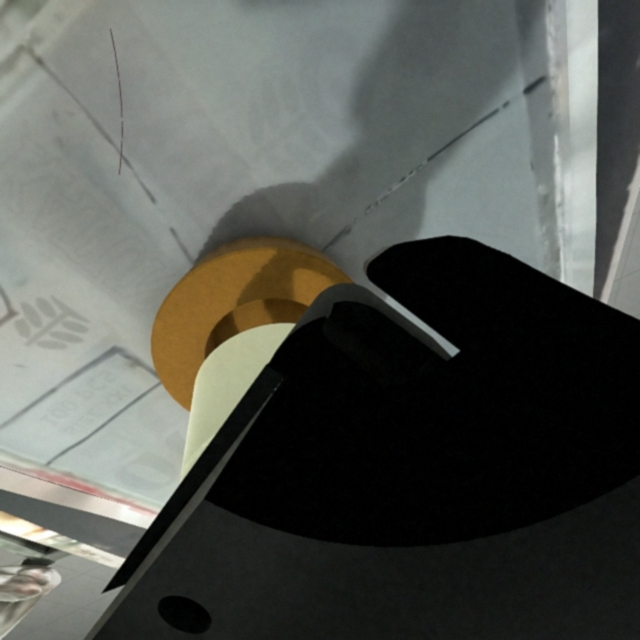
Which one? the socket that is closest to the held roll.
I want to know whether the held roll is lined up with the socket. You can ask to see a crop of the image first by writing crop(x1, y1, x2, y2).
crop(100, 240, 380, 520)
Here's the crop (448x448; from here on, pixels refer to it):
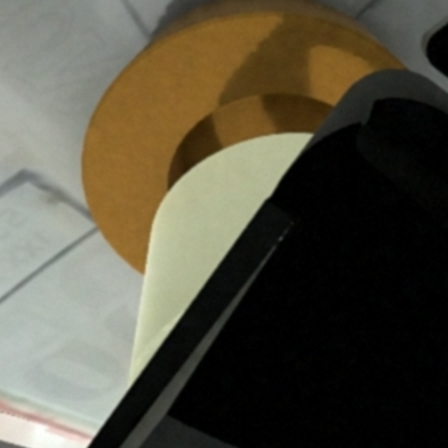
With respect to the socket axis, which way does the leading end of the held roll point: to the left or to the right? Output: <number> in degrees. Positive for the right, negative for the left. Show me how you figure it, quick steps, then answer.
Leading end at (282, 231)
10 mm back along its center line: (286, 253)
If it were straight, that would be at (283, 251)
The difference has a component of 3.1 px to the right
At about 2.99 px/mm, that's 3.1 / 2.99 = 1.0 mm
Its back end leans asin(1.0 / 10) = 6° that way, so its leading end points to the left
Answer: -6
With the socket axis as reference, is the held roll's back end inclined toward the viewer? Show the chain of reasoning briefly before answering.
Leading end at (282, 231)
10 mm back along its center line: (286, 253)
If it were straight, that would be at (283, 251)
The difference has a component of 1.8 px away from the viewer
At about 2.18 px/mm, that's 1.8 / 2.18 = 0.8 mm
Its back end leans asin(0.8 / 10) = 5° that way, so its leading end points toward the viewer
Answer: No
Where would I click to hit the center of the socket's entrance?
(279, 188)
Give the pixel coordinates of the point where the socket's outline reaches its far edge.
(284, 263)
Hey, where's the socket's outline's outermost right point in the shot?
(378, 179)
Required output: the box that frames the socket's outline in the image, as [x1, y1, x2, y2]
[167, 93, 378, 264]
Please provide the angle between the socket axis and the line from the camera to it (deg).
36°
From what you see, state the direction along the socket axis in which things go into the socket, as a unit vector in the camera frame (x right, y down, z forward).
[-0.20, -0.45, 0.87]
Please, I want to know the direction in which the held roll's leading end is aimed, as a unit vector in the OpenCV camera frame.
[-0.30, -0.52, 0.80]
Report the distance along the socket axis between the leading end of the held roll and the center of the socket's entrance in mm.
26.2 mm
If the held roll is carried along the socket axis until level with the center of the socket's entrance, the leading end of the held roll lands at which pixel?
(279, 189)
